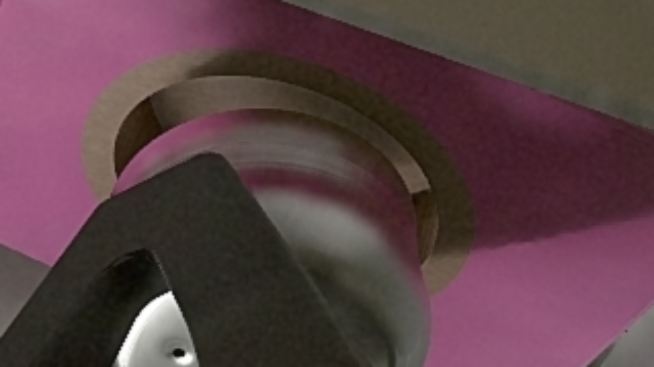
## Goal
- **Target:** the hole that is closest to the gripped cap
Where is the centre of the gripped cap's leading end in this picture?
[259, 231]

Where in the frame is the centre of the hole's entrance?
[271, 196]

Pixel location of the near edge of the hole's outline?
[309, 89]

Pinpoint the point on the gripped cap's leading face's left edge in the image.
[108, 200]

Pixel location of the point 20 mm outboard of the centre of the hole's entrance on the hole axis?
[221, 337]

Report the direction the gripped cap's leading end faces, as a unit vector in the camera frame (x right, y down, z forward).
[0.08, -0.64, 0.77]

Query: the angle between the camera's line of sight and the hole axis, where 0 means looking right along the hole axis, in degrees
51°

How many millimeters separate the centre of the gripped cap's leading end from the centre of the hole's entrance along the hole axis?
6.7 mm

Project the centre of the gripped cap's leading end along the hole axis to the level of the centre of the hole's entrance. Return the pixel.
[275, 186]

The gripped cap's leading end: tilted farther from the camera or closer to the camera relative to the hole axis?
Farther

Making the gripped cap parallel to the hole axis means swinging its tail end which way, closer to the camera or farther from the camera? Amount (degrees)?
Farther, 14°

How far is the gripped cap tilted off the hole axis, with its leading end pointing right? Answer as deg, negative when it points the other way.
-12

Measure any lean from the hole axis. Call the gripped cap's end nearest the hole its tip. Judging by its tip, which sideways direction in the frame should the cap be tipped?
Right

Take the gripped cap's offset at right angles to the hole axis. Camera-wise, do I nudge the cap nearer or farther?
farther

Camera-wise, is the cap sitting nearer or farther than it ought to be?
nearer
